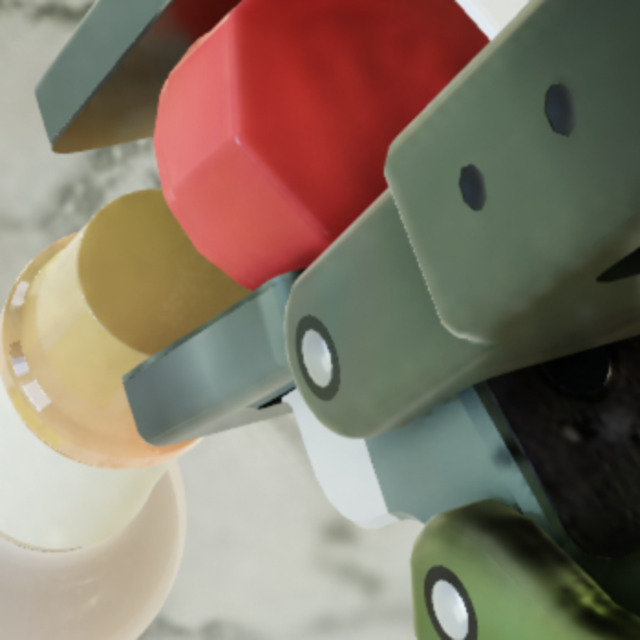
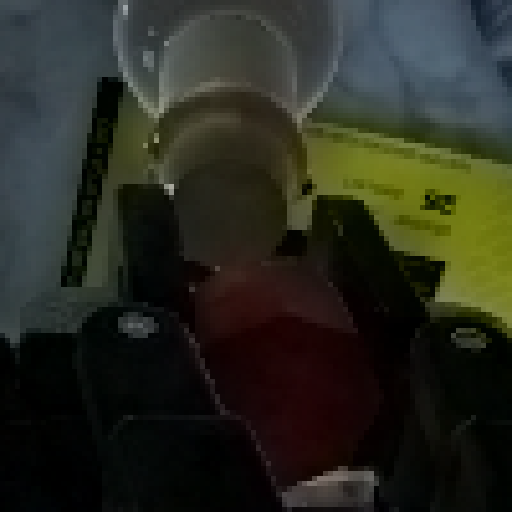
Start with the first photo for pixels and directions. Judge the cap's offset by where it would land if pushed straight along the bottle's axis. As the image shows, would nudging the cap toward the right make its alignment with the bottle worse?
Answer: Yes
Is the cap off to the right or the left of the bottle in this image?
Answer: The right
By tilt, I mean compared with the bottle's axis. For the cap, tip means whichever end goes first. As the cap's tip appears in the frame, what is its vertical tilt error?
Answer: Tip tilted up
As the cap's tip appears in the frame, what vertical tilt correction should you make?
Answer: Tip tilted down
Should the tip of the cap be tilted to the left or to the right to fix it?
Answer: The tip should be tilted to the right.
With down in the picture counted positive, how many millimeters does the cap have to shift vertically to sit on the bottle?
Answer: -4.3 mm
